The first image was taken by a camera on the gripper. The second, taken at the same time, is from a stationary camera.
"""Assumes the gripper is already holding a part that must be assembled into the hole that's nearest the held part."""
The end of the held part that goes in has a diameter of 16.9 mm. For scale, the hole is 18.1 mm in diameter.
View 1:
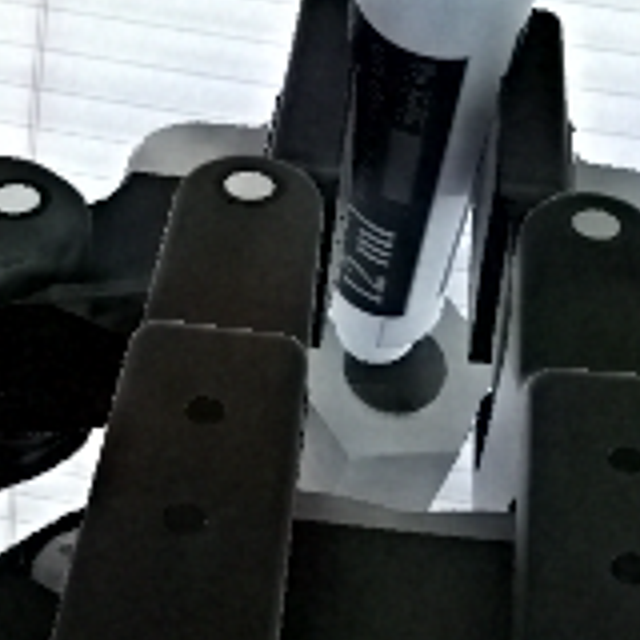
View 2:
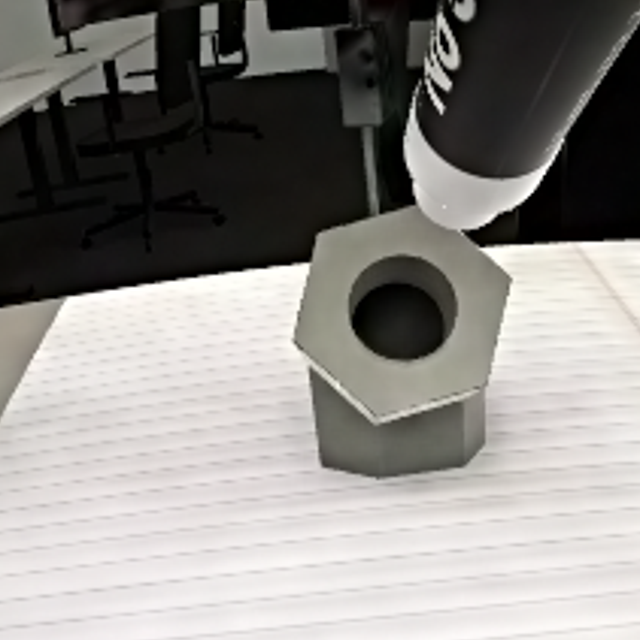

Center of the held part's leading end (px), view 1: (377, 325)
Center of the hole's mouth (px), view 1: (395, 366)
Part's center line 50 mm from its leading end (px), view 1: (408, 169)
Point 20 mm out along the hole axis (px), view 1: (415, 313)
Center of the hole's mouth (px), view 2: (402, 307)
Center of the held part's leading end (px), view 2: (459, 188)
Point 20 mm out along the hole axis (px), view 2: (407, 287)
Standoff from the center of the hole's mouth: 34.0 mm
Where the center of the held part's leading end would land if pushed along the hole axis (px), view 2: (440, 242)
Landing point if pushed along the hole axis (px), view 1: (346, 415)
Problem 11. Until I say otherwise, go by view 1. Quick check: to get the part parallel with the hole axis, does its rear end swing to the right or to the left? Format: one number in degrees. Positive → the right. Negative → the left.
3
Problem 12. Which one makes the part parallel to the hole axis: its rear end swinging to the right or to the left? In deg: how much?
Right, 3°
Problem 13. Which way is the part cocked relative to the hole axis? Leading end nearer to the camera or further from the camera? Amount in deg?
Further, 6°
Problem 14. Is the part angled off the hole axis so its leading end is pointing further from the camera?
Yes
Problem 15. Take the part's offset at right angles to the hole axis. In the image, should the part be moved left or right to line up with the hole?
Right
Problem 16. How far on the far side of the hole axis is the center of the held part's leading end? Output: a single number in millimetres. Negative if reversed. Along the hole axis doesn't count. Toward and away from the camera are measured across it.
-11.9
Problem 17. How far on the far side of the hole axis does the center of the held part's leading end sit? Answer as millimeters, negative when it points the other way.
-11.9
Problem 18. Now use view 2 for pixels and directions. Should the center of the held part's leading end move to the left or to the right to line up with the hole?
Left
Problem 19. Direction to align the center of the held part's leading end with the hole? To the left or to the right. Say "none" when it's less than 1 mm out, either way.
Left
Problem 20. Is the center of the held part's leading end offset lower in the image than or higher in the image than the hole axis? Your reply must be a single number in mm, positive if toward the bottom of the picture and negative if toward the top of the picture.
-11.3
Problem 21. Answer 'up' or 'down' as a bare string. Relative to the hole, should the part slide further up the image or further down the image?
down
